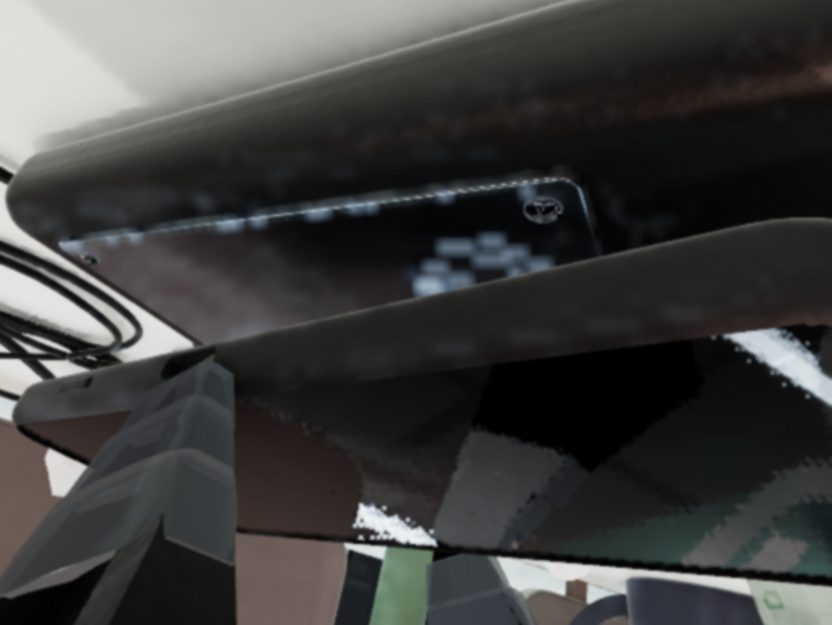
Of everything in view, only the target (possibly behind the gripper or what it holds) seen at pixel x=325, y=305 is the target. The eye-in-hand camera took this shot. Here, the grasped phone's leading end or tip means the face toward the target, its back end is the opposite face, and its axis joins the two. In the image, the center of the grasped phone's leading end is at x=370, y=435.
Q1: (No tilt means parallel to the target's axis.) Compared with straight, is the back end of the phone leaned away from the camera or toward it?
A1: Toward the camera
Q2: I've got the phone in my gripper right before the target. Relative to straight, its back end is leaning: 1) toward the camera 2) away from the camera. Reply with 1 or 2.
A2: 1
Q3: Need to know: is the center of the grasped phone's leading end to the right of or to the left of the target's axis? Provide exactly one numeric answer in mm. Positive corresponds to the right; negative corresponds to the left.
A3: 17
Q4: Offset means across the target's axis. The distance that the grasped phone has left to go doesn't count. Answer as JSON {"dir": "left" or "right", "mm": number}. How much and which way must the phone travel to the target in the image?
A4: {"dir": "left", "mm": 17}
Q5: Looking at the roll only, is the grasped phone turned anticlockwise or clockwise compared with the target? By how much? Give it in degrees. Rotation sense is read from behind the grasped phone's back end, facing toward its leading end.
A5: Anticlockwise, 10°
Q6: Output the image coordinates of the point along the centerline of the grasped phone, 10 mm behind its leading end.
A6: x=359, y=483
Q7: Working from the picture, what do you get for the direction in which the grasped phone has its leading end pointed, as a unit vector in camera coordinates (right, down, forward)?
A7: [0.23, -0.79, 0.57]
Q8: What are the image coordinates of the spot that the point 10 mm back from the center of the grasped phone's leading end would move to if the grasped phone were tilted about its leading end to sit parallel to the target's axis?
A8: x=358, y=484
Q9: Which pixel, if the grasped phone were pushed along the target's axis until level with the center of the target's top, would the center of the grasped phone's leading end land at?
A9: x=397, y=324
